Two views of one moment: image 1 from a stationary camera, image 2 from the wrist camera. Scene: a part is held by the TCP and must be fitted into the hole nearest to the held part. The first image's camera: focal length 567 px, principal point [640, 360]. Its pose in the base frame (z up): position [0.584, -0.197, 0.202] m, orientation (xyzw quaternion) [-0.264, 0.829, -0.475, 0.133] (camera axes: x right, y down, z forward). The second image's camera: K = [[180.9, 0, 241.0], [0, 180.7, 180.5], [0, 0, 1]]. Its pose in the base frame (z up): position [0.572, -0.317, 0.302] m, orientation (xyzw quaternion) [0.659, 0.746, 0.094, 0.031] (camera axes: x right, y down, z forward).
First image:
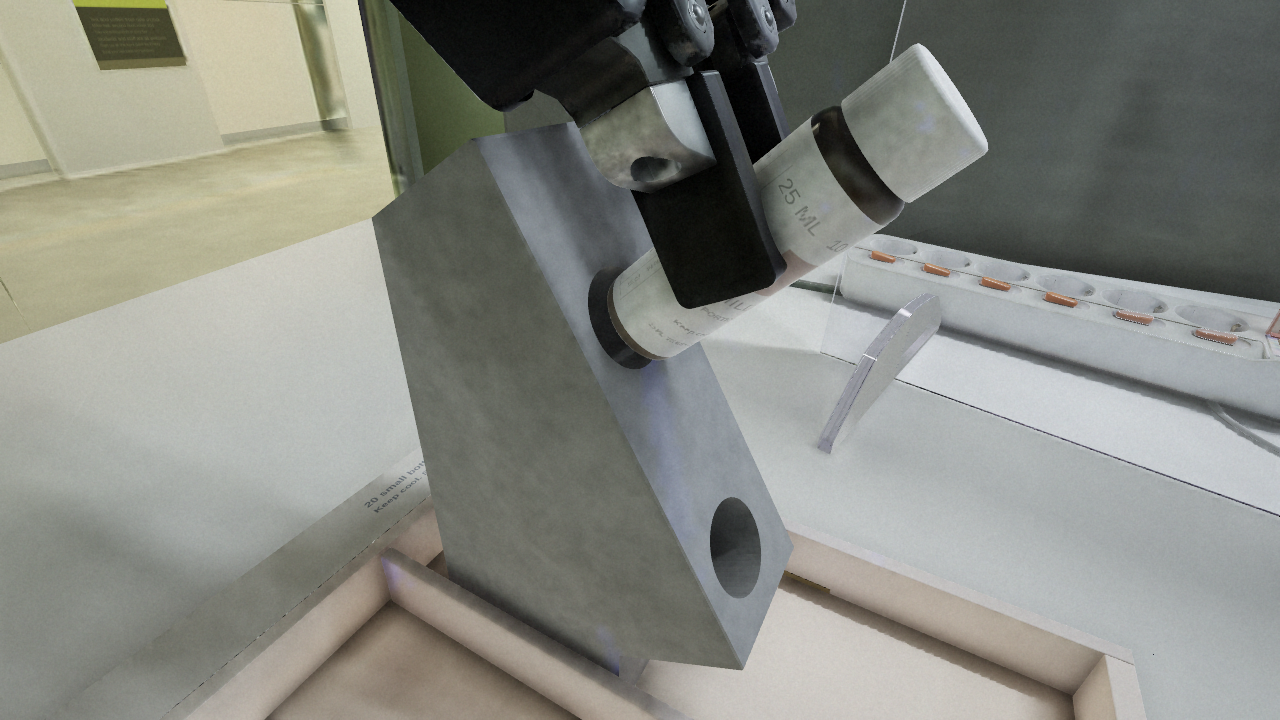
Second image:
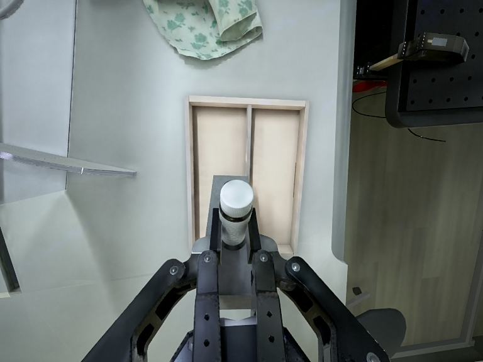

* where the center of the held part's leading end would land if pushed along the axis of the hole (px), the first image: [630, 323]
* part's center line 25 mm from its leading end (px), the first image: [714, 267]
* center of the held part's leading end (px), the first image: [641, 319]
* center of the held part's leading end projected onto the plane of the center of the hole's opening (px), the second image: [232, 235]
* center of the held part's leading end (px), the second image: [232, 233]
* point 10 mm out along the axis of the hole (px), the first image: [657, 306]
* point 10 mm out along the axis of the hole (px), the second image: [233, 232]
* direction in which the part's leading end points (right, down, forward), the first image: [-0.64, 0.42, 0.64]
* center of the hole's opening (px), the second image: [233, 237]
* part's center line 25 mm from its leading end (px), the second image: [233, 224]
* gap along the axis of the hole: 3.7 mm
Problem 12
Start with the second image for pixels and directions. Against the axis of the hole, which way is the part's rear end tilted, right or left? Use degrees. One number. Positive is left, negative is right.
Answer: -1
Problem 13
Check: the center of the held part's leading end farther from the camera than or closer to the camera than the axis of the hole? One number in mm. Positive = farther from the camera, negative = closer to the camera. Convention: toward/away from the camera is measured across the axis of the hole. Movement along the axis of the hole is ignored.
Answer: 2.0
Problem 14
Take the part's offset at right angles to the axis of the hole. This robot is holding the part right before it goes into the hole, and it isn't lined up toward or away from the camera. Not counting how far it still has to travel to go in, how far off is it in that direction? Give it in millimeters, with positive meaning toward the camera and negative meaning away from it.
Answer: -2.0 mm
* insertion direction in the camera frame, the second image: [-0.06, 0.74, 0.67]
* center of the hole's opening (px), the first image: [625, 317]
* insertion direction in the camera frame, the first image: [-0.76, 0.23, 0.61]
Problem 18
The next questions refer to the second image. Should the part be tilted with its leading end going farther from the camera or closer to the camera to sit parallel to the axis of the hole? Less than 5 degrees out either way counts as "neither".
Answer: closer
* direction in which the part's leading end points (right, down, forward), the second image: [-0.07, 0.57, 0.82]
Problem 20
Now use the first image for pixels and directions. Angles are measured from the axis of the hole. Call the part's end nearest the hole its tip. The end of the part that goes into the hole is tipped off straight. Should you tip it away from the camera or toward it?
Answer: toward
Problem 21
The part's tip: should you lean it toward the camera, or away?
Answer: toward
